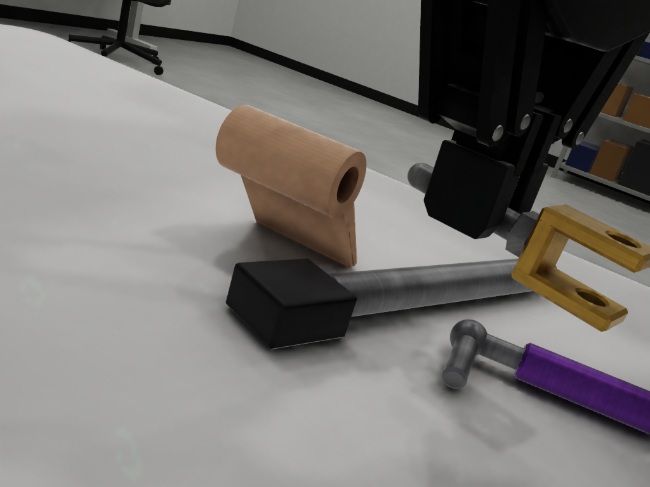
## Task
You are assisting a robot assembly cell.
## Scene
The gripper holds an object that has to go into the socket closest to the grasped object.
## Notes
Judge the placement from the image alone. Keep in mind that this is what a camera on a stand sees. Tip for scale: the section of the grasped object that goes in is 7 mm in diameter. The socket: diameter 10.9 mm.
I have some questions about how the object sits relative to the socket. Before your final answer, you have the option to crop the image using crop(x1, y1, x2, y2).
crop(260, 30, 440, 210)
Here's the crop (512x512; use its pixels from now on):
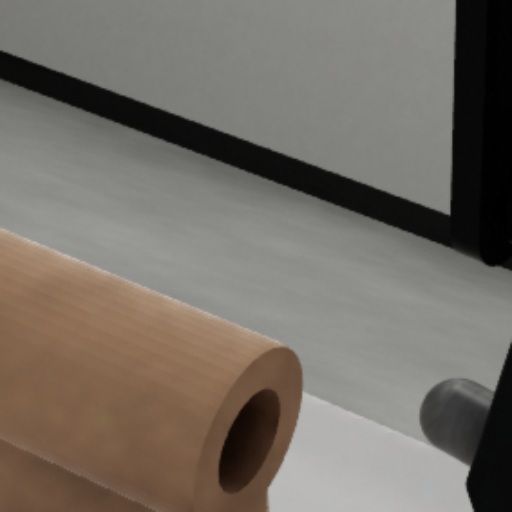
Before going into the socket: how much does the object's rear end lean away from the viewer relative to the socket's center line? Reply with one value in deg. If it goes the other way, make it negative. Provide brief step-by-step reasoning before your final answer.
If it were straight, the object would be seen about 71° from end-on
It's seen about 59° from end-on
Its rear end leans 71 - 59 = 12° toward the viewer, so its leading end points away from the viewer
Answer: -12
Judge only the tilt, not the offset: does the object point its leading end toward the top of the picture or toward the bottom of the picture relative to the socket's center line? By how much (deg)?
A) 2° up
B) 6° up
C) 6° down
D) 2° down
B
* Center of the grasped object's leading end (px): (429, 400)
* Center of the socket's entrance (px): (249, 441)
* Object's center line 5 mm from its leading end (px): (470, 422)
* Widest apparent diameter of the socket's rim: 113 px
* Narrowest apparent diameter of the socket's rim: 45 px
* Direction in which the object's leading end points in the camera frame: [-0.68, -0.48, 0.56]
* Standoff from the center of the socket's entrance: 14.9 mm
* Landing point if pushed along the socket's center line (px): (293, 344)
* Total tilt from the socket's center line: 13°
